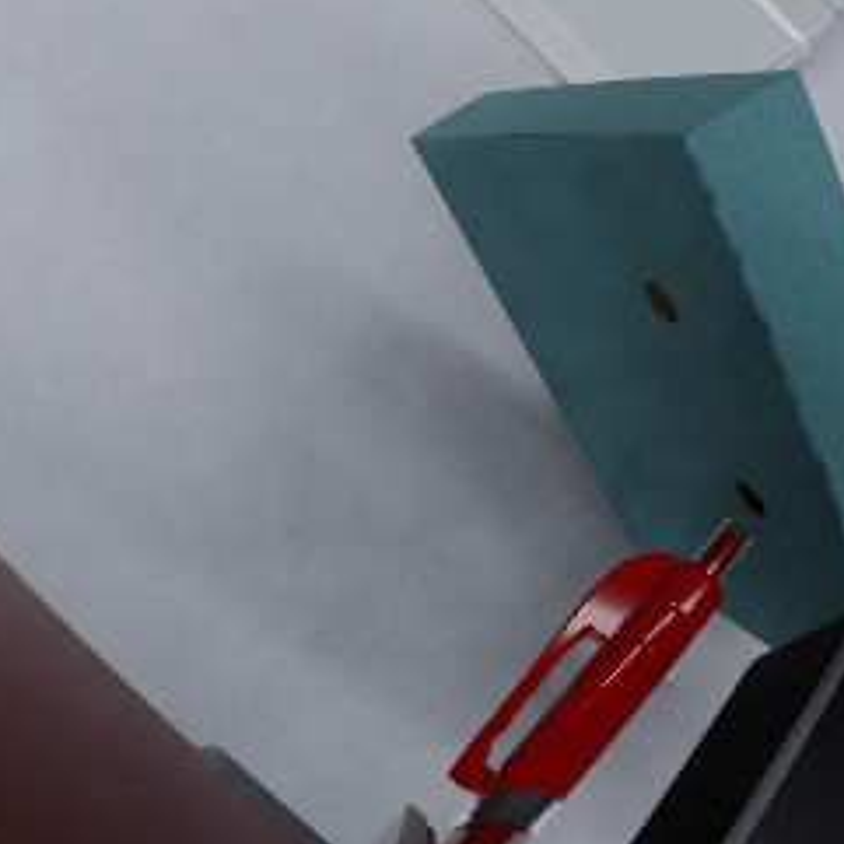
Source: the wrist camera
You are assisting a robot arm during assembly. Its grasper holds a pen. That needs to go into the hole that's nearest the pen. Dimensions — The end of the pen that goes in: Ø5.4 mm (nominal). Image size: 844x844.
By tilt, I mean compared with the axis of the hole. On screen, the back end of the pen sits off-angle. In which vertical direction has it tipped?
Down
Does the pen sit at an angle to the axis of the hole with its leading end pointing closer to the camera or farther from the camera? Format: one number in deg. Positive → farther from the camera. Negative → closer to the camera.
7
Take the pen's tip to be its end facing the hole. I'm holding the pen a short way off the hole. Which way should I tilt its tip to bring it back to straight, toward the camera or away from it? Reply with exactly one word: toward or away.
toward
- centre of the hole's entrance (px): (751, 499)
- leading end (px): (742, 525)
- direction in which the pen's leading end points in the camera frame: [0.62, -0.73, 0.30]
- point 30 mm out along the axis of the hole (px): (610, 608)
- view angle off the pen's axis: 65°
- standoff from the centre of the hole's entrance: 4.6 mm
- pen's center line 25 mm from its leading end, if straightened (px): (624, 618)
